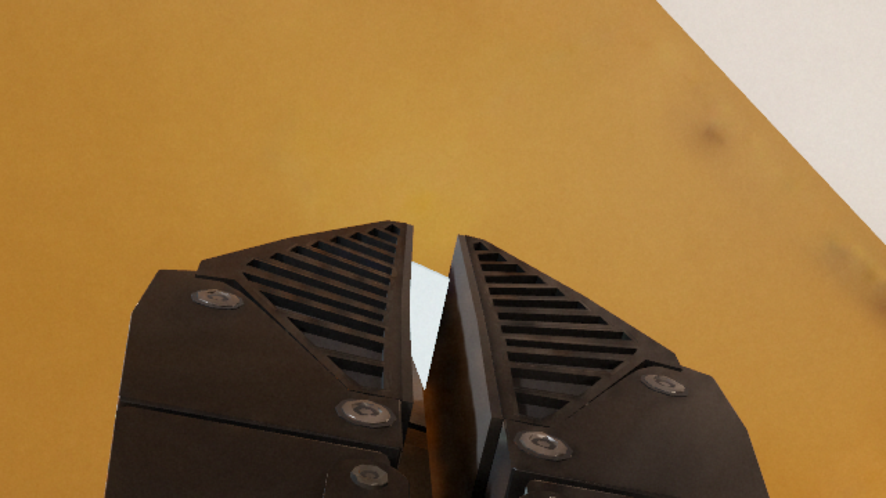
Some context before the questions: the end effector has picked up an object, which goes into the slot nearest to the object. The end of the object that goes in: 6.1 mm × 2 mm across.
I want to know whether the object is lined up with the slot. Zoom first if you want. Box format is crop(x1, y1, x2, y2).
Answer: crop(300, 198, 600, 498)
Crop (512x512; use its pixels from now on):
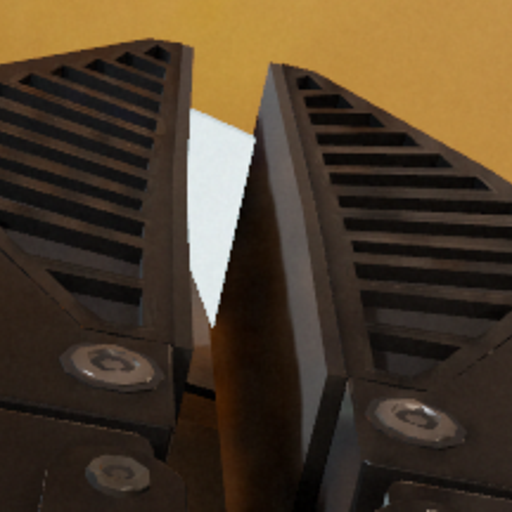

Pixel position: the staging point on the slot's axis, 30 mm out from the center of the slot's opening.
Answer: [295, 98]

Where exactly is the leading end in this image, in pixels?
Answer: [217, 336]

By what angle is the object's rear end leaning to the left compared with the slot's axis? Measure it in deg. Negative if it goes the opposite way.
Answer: 23

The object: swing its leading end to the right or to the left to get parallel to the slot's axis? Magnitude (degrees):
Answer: Left, 23 degrees

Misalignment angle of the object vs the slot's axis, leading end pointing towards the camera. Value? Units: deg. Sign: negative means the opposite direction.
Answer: -4

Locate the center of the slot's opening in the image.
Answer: [196, 390]

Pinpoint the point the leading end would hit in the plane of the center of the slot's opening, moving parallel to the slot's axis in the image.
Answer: [198, 391]

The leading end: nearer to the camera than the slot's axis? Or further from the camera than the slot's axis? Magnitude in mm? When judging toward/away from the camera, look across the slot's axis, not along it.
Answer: 0 mm

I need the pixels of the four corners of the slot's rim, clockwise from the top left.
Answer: [162, 375], [229, 395], [230, 405], [162, 385]

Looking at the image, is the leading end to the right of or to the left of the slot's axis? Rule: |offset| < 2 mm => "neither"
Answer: neither

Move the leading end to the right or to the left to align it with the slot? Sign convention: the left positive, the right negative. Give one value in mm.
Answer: 0

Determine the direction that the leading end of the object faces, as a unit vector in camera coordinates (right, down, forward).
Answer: [0.09, 0.97, 0.22]
